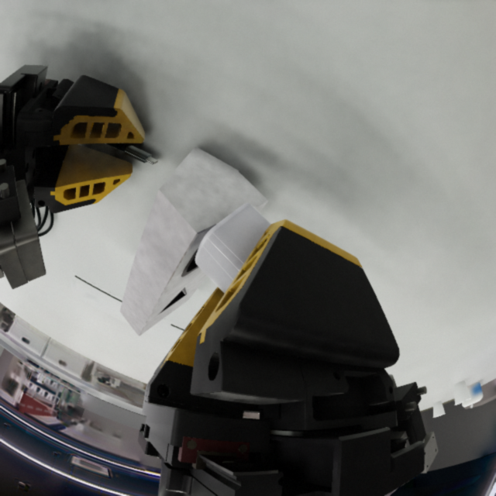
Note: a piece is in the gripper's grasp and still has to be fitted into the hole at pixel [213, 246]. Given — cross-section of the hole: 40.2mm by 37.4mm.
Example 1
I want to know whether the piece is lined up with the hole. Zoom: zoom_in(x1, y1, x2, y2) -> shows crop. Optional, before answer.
zoom_in(100, 90, 330, 320)
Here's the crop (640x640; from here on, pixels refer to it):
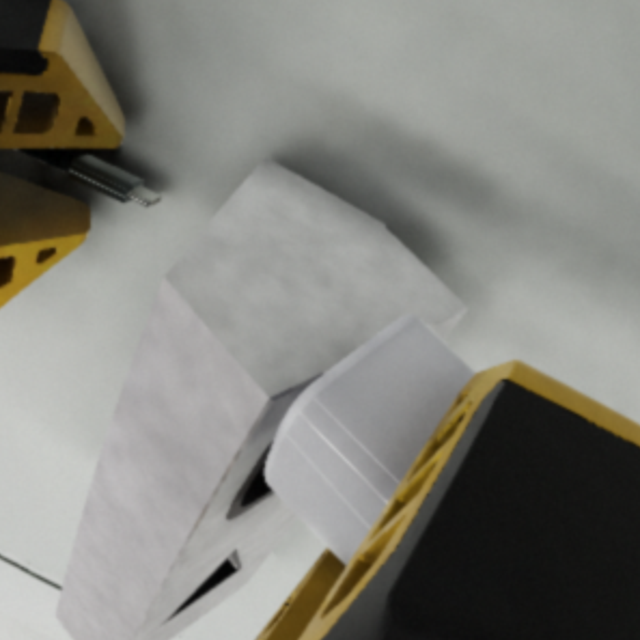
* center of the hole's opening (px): [316, 436]
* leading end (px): [332, 397]
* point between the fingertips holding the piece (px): [449, 462]
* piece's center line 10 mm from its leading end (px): [371, 437]
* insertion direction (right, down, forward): [-0.68, -0.72, 0.11]
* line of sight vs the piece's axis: 78 degrees
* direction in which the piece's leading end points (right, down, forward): [-0.70, -0.71, 0.08]
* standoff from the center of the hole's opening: 4.0 mm
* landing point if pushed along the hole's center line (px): [317, 381]

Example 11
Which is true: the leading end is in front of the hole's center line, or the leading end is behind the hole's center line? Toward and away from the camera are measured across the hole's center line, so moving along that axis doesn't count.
in front

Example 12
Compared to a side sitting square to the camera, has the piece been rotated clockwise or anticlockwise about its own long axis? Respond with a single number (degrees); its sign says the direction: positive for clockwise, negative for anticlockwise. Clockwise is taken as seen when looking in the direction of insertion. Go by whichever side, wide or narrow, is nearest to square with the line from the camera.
29

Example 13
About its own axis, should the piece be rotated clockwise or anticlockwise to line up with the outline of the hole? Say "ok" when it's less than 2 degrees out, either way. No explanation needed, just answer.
clockwise

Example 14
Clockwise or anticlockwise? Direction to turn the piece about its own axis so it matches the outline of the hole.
clockwise

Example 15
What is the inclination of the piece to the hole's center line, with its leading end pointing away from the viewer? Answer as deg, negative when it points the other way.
-2

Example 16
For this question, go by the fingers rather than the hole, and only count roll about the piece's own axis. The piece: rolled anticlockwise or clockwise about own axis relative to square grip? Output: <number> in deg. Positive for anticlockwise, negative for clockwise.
15

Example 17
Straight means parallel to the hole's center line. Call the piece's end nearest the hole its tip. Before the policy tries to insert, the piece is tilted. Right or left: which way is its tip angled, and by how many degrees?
Left, 2 degrees

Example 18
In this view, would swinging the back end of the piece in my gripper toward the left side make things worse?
No
